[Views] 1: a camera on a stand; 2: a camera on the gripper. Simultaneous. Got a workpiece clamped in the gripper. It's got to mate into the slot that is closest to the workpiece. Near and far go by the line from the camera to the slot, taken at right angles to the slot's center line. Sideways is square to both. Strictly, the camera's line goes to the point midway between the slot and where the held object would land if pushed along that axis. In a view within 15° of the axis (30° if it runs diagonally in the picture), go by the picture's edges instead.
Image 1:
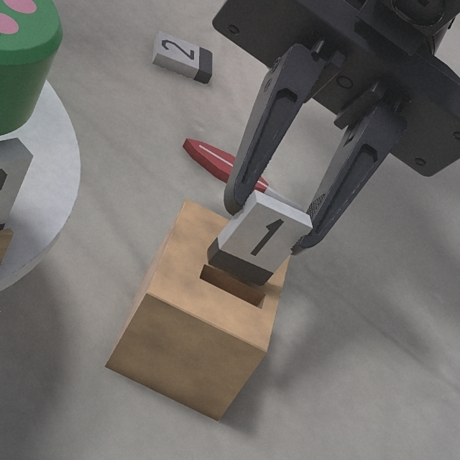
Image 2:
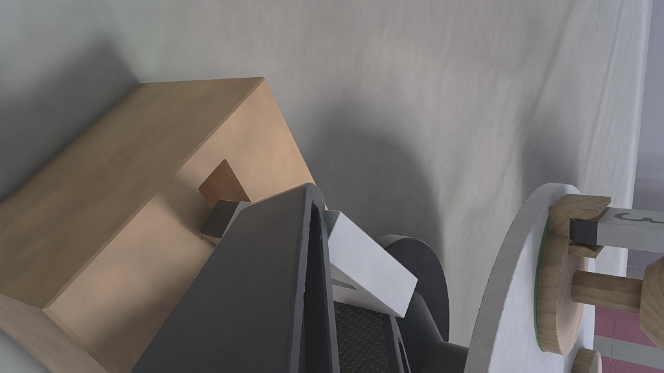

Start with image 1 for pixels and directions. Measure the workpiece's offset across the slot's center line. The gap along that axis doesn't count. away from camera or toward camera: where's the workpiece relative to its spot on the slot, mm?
away from camera, 4.1 mm
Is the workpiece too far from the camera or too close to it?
Too far from the camera, by 4.1 mm.
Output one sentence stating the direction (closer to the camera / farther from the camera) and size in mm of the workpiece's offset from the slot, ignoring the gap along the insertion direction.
The workpiece is 4.1 mm farther from the camera.
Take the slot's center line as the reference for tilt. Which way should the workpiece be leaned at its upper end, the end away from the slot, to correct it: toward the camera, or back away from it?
Toward the camera
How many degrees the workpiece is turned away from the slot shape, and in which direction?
17° counterclockwise
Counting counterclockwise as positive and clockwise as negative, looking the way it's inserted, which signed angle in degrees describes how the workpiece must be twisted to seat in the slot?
-17°
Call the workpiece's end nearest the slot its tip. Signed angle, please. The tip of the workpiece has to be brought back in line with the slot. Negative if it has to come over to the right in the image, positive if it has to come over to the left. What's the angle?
-6°
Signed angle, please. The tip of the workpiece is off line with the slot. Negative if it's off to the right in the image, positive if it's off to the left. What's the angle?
6°
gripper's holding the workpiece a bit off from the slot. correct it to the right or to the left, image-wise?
to the right
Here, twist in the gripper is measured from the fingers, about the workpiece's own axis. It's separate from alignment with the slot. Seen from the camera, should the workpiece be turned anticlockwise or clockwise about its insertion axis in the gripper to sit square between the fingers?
Clockwise
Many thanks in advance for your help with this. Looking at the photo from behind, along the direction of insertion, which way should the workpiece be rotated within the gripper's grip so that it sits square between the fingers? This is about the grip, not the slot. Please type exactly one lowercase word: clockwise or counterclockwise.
clockwise
